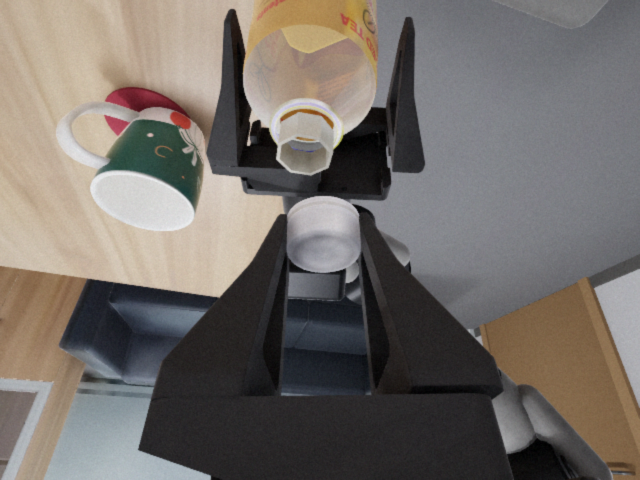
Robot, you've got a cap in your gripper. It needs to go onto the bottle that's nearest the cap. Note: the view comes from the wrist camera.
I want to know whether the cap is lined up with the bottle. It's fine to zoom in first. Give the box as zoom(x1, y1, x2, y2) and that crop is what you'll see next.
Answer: zoom(230, 120, 430, 320)
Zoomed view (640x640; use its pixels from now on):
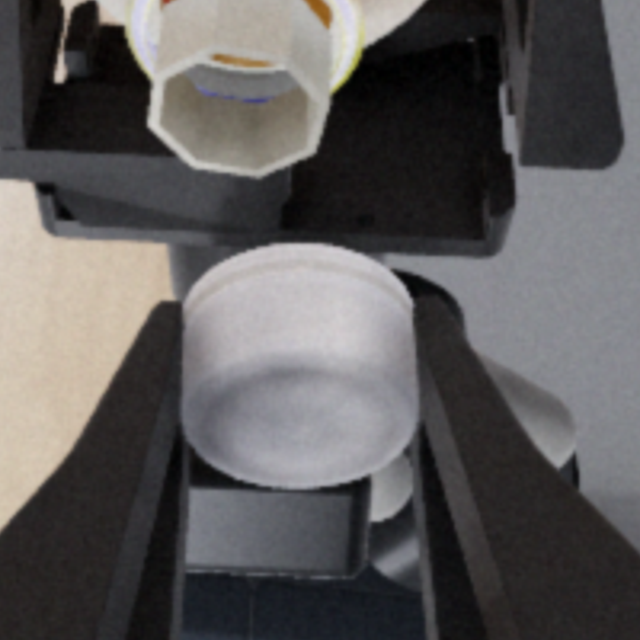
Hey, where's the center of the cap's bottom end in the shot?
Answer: (298, 326)
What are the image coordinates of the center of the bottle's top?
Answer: (237, 115)
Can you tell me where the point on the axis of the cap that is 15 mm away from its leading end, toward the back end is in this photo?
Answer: (300, 421)
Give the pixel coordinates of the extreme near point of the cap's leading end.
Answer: (305, 242)
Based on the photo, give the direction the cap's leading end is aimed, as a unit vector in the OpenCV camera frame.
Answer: [-0.01, -0.79, 0.61]
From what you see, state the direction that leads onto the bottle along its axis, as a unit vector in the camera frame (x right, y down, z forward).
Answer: [0.04, -0.85, 0.52]
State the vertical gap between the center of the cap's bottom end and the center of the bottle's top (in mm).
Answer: 23.3 mm
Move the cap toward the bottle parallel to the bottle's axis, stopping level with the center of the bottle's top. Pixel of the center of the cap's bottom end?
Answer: (304, 186)
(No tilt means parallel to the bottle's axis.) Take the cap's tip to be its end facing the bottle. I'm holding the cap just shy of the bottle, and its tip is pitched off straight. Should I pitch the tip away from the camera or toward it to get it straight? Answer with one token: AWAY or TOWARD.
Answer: TOWARD
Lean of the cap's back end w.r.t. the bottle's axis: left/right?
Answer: Right
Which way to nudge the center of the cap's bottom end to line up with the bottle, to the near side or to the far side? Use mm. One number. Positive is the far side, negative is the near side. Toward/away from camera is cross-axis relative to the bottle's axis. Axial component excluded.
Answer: -12.7
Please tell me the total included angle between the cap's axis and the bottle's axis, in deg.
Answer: 7°
